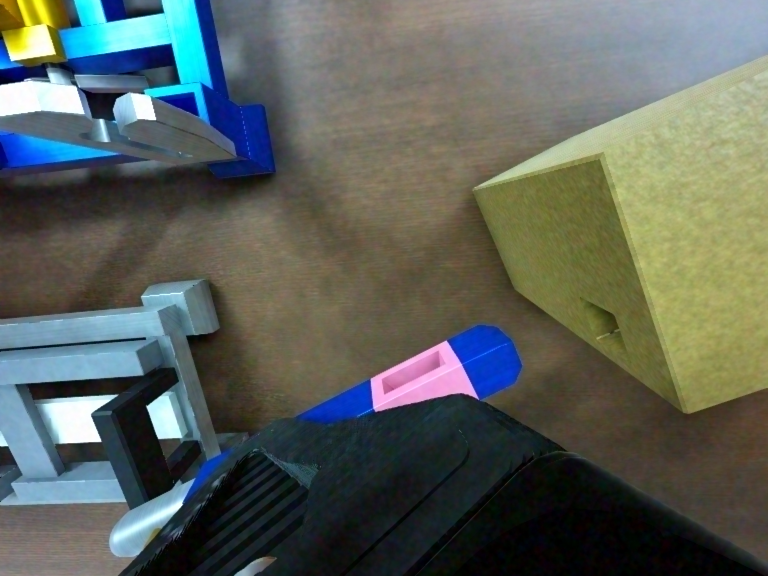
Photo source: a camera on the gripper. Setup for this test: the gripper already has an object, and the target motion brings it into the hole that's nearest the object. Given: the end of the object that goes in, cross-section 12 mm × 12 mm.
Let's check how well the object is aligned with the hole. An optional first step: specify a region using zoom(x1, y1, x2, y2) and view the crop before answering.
zoom(380, 70, 730, 420)
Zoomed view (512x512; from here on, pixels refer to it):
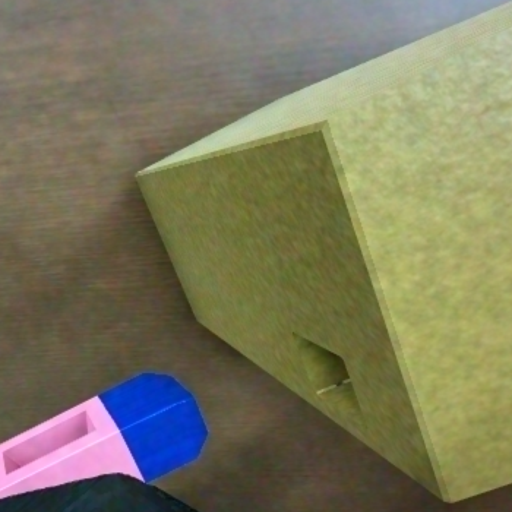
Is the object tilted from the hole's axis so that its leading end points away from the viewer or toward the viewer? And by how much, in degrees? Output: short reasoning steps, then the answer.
If it were straight, the object would be seen about 84° from end-on
It's seen about 78° from end-on
Its back end leans 84 - 78 = 6° toward the viewer, so its leading end points away from the viewer
=> Away, 6°
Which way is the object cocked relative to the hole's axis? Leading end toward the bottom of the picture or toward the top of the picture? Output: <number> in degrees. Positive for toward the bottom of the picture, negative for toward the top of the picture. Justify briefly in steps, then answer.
Leading end at (190, 403)
30 mm back along its center line: (36, 479)
If it were straight, that would be at (35, 467)
The difference has a component of 12.1 px toward the bottom of the picture
At about 5.85 px/mm, that's 12.1 / 5.85 = 2.1 mm
Its back end leans asin(2.1 / 30) = 4° that way, so its leading end points toward the top of the picture
=> -4
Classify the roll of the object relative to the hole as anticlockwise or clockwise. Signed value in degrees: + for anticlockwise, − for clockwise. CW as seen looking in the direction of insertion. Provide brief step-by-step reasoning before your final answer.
Across its leading end, its midline runs from (181, 381) to (198, 423)
Matched to the hole, that would run from (179, 380) to (200, 425)
So it's rolled about 7° clockwise
=> -7
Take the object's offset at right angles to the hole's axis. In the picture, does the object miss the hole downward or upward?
It misses upward in the picture.
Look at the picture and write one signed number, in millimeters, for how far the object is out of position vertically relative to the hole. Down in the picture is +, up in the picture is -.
-4.5 mm
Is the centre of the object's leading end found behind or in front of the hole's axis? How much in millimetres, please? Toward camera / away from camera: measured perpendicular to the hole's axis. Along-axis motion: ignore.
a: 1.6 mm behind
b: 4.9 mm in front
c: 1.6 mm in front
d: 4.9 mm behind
b
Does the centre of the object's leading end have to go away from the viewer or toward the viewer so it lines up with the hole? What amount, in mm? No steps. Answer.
Away, 4.9 mm
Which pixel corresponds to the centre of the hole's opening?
(327, 377)
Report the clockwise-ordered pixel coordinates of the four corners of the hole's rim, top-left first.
(291, 331), (342, 357), (368, 430), (315, 393)
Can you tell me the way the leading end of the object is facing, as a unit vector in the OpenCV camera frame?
[0.89, -0.46, -0.05]
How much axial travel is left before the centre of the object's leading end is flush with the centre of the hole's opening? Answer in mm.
22.6 mm
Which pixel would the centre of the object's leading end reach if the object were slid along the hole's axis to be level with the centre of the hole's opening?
(321, 348)
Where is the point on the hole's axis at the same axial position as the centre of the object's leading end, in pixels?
(200, 428)
